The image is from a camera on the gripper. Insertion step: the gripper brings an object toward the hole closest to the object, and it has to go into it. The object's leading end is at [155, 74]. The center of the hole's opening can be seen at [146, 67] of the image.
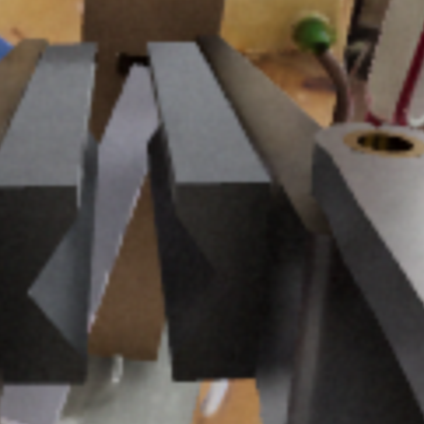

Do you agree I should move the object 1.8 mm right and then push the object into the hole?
Not yet. That move goes the wrong way. Tilt the object's tail end 12 deg right and 10 deg to the near side, pivoting on its leading end. Shift the object 1.8 mm left. Then slide it straight in.
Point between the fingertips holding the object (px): [122, 104]
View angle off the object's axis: 48 deg
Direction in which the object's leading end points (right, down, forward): [0.29, -0.80, 0.52]
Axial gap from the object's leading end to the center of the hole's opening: 1.5 mm
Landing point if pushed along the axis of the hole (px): [156, 69]
